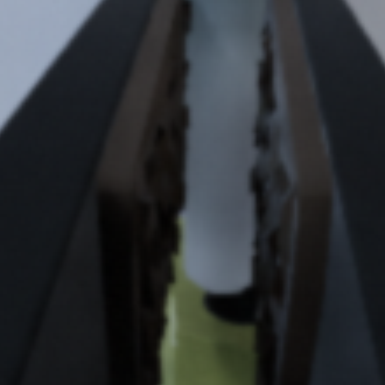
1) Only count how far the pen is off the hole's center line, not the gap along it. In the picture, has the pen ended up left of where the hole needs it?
Yes
